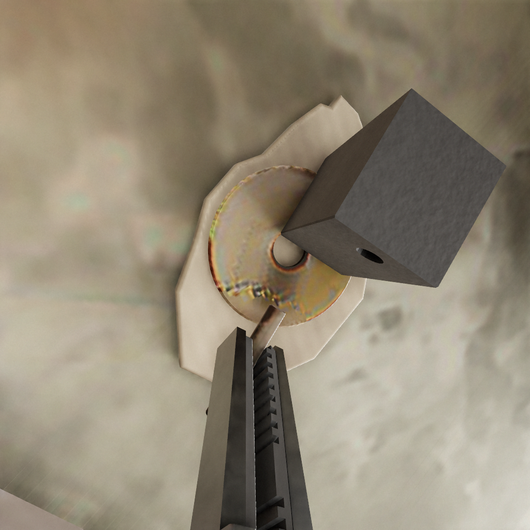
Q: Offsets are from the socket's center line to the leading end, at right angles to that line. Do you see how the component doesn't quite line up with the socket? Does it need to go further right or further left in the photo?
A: It needs to go further right.
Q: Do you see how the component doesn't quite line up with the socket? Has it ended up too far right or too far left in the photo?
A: It's ended up too far left.
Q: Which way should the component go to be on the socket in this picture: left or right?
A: right
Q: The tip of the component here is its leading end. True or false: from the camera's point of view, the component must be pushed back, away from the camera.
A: False
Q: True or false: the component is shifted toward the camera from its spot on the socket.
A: False
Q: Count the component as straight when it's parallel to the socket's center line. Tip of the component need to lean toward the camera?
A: No
